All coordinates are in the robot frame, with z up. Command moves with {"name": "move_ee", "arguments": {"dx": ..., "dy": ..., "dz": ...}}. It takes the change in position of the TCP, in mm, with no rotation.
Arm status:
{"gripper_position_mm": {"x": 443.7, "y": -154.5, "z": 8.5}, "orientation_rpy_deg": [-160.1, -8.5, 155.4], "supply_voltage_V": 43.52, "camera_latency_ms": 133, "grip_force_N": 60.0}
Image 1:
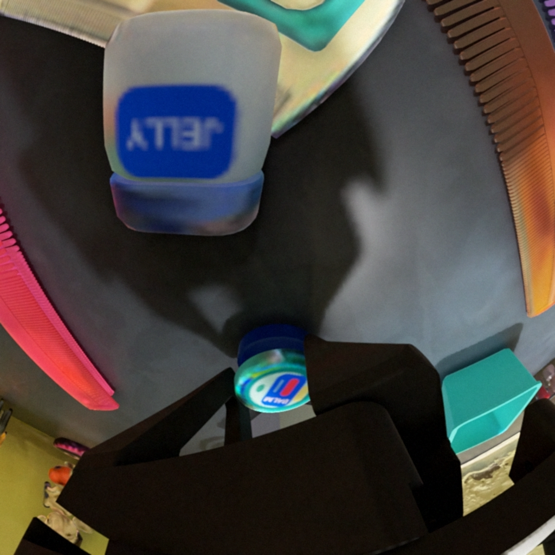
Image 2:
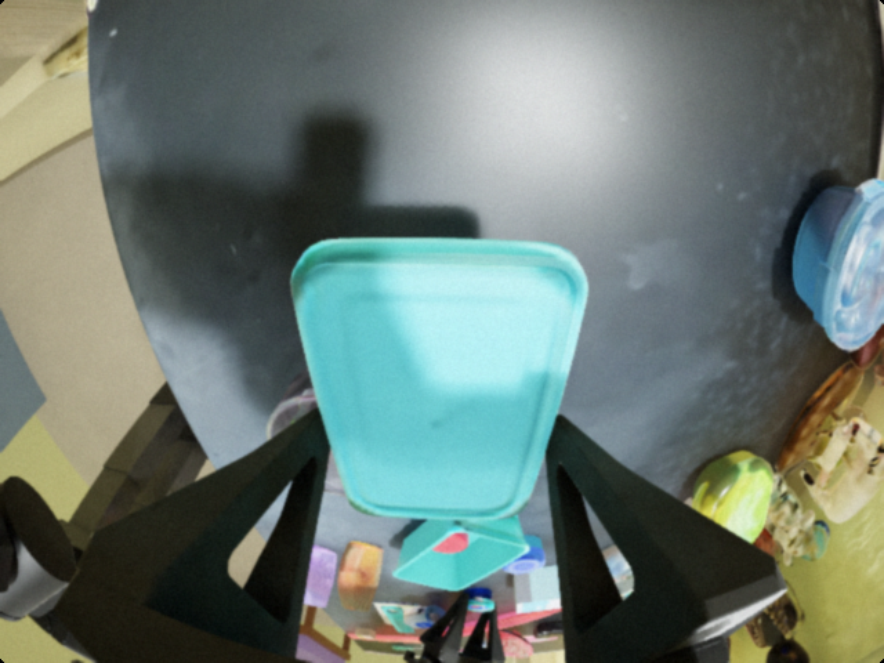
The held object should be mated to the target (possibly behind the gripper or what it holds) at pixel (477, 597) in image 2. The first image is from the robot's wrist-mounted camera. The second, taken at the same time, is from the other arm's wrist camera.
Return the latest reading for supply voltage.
43.52 V
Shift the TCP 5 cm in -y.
{"name": "move_ee", "arguments": {"dx": 0.0, "dy": -50.0, "dz": 0.0}}
